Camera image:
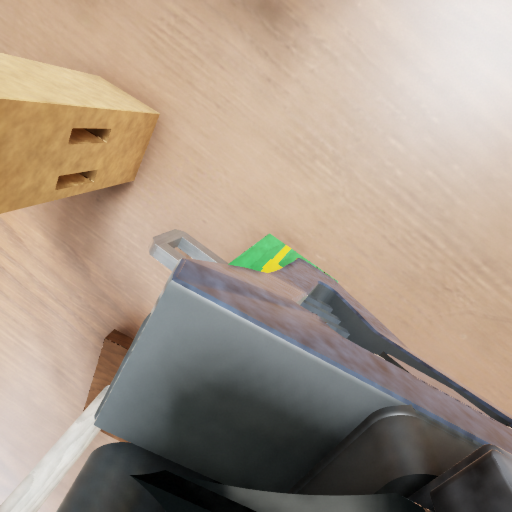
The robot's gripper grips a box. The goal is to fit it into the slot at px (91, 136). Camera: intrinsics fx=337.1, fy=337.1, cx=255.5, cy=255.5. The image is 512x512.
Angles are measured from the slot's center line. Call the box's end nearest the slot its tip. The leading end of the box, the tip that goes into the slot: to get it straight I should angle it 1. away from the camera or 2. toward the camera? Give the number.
2

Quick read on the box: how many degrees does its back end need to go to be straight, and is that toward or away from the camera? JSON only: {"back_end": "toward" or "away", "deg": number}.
{"back_end": "away", "deg": 6}

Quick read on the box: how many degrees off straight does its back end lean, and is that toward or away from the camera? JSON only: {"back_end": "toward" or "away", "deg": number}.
{"back_end": "toward", "deg": 6}

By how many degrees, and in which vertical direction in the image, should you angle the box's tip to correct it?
4° down

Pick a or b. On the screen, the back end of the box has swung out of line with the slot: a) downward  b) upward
a

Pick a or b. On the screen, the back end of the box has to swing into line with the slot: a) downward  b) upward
b

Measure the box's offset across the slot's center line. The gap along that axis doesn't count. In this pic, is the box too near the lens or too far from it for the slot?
Too far

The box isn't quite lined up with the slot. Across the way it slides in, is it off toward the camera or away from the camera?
away

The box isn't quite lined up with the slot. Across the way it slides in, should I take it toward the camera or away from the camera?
toward

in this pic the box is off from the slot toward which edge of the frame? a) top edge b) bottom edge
b

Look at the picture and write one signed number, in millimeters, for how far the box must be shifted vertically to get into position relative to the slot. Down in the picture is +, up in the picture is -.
-18 mm

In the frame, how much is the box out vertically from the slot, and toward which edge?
18 mm, toward the bottom edge
